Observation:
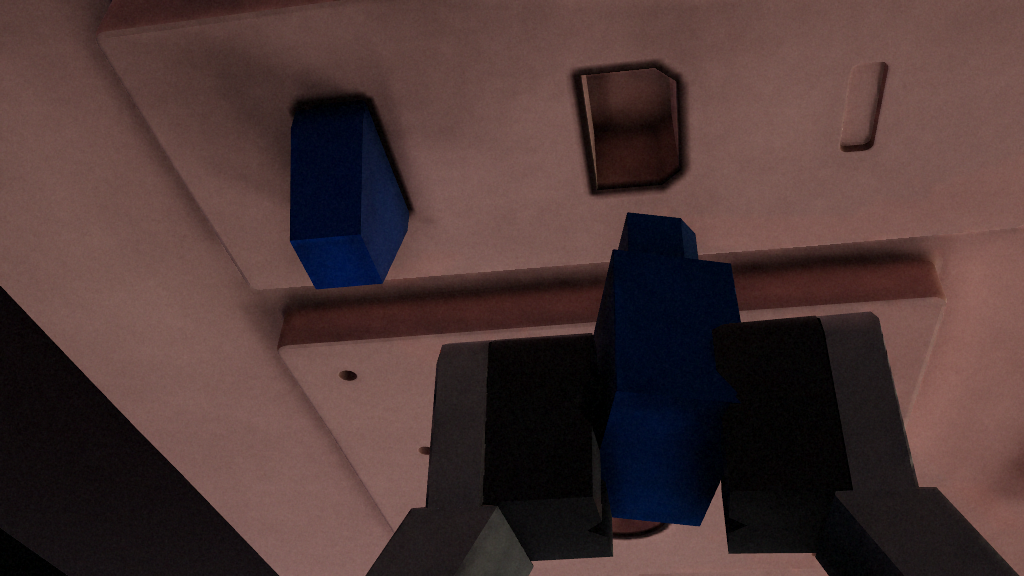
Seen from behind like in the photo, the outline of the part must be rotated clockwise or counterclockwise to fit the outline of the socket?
counterclockwise
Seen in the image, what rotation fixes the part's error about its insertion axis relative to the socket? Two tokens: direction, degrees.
anticlockwise 15
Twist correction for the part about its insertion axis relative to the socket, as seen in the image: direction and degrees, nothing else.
counterclockwise 15°
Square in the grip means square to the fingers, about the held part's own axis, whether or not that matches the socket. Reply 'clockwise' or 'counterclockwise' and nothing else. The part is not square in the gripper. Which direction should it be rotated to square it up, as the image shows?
counterclockwise
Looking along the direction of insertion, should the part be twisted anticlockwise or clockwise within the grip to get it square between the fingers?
anticlockwise
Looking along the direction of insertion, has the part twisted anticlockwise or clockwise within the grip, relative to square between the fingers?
clockwise
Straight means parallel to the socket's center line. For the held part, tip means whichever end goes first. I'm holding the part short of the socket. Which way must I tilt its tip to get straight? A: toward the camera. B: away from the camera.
A
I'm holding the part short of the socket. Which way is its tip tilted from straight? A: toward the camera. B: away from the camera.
B
